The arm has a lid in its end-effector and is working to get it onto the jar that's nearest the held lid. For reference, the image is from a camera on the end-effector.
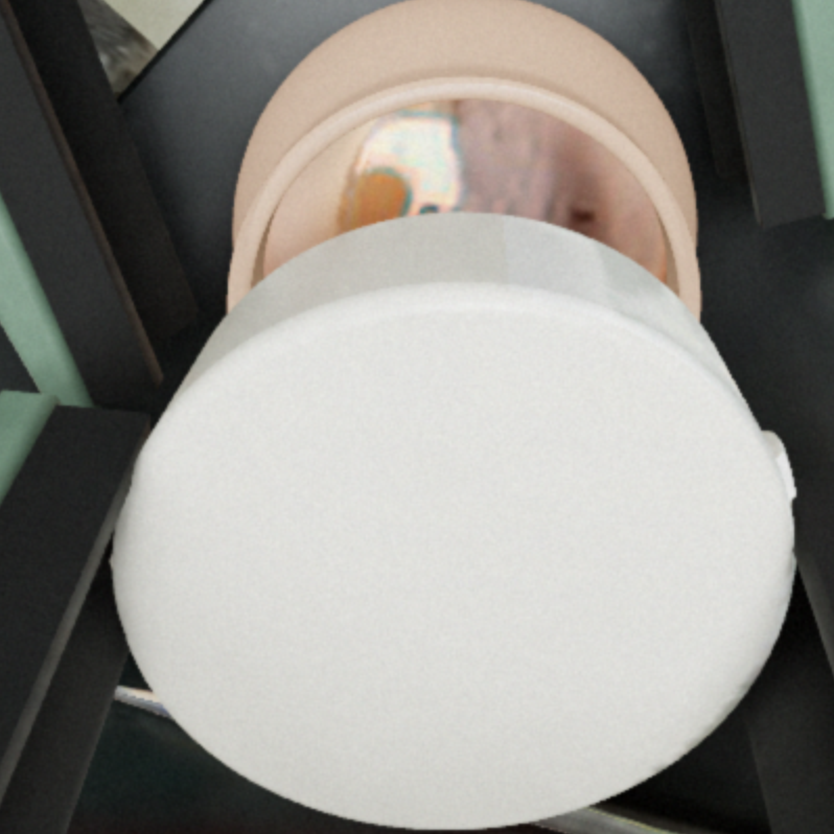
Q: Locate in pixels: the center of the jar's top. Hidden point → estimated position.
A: (467, 313)
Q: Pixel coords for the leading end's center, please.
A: (462, 465)
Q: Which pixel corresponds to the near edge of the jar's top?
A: (470, 73)
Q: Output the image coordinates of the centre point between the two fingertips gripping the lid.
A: (463, 494)
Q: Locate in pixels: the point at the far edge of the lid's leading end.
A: (459, 676)
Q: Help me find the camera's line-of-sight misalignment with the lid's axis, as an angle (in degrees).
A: 37 degrees
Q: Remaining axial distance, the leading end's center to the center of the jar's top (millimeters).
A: 6.3 mm
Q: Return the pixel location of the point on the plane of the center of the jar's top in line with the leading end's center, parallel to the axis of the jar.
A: (462, 436)
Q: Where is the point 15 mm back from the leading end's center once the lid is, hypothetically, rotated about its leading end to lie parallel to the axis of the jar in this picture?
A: (460, 550)
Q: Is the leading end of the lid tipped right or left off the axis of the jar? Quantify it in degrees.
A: 0 degrees
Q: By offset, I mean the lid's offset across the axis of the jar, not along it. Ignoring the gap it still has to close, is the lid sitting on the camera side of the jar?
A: No
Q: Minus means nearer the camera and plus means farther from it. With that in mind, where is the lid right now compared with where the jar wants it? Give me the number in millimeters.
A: +13.9 mm
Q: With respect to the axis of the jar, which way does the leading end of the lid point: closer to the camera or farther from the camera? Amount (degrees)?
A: closer, 9 degrees
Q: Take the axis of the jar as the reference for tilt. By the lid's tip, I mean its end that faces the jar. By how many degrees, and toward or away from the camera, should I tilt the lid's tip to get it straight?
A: 9 degrees, away from the camera.
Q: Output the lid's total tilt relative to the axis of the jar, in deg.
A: 9 degrees
